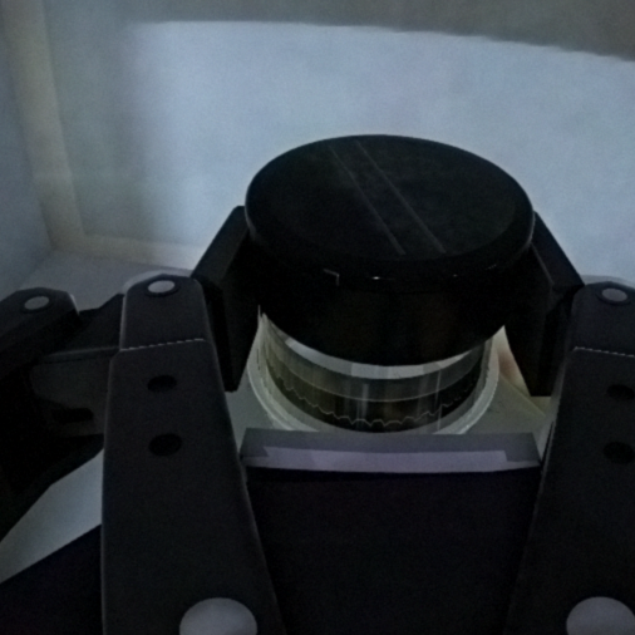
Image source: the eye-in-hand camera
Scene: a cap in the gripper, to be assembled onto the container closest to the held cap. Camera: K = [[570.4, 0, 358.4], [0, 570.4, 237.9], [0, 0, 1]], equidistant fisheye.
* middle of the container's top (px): (378, 295)
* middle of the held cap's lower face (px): (384, 272)
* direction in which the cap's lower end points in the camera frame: [-0.04, 0.84, 0.55]
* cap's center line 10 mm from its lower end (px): (388, 231)
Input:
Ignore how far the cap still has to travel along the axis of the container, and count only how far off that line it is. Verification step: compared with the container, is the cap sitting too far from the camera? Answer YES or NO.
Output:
YES
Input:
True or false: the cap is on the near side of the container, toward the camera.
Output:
False
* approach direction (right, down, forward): [-0.04, 0.84, 0.55]
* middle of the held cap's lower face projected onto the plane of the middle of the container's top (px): (383, 283)
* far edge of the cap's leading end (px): (389, 206)
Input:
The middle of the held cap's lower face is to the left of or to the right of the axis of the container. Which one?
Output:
right
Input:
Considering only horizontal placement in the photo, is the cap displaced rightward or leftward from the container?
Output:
It's displaced rightward.
